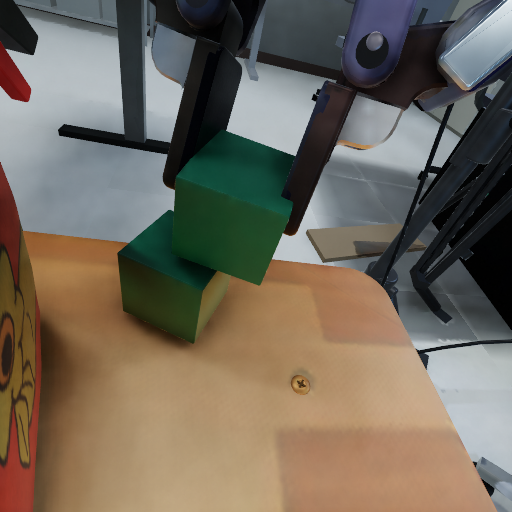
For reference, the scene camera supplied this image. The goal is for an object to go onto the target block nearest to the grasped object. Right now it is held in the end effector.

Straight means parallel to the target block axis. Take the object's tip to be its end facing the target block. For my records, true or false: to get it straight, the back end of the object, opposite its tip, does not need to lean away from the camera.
False
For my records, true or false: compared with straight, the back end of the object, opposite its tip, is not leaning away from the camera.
True
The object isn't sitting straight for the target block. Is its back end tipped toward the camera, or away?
Toward
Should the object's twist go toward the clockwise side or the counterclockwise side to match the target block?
clockwise
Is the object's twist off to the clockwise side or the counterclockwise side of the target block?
counterclockwise
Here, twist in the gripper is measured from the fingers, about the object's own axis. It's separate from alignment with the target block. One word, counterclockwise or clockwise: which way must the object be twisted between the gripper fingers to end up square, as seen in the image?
clockwise
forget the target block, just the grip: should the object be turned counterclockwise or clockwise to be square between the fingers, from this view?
clockwise
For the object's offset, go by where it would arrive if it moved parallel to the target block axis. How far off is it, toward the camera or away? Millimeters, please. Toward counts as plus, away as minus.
-2.6 mm
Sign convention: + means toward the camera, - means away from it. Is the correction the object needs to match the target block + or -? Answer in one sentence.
The correction is +.
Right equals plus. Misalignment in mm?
14.9 mm
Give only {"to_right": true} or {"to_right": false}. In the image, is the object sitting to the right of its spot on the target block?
{"to_right": true}
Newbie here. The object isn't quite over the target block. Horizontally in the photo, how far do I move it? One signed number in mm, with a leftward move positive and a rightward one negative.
+14.9 mm
